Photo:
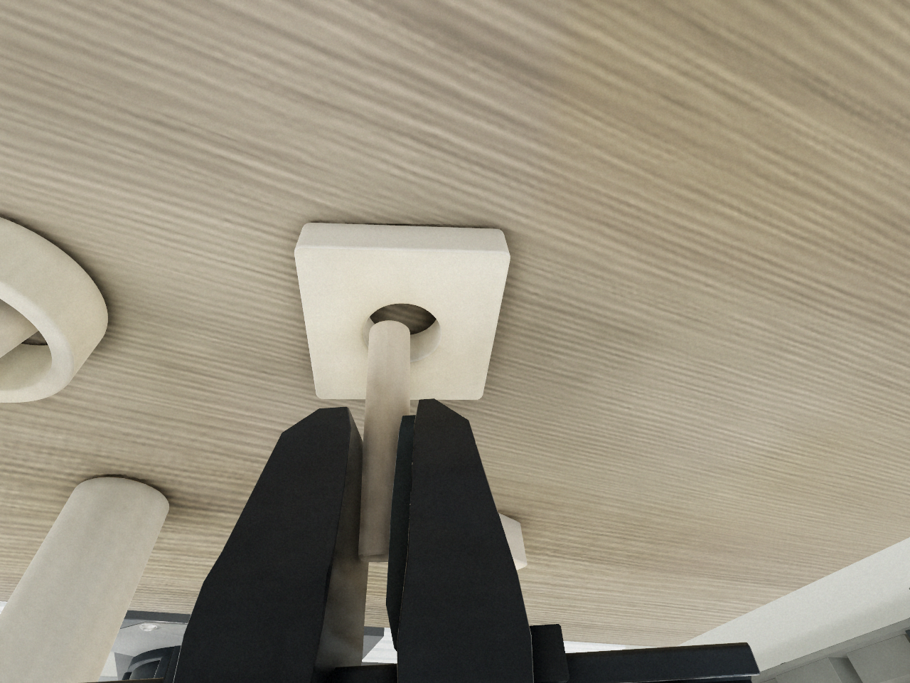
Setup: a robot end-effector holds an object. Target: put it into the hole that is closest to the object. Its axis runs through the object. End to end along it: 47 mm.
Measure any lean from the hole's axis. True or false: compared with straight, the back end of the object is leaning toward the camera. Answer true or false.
false
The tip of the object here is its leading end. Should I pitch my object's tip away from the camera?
Yes.
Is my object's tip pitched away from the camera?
No.
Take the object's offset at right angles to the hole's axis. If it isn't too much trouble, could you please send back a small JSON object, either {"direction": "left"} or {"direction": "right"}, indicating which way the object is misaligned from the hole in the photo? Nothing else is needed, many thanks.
{"direction": "left"}
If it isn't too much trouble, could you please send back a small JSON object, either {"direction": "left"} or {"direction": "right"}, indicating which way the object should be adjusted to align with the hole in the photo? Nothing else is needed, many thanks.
{"direction": "right"}
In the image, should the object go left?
No
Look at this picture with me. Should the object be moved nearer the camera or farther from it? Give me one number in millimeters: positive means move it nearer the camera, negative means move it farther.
-2.7 mm
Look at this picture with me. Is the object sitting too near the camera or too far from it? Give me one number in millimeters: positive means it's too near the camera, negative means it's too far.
+2.7 mm
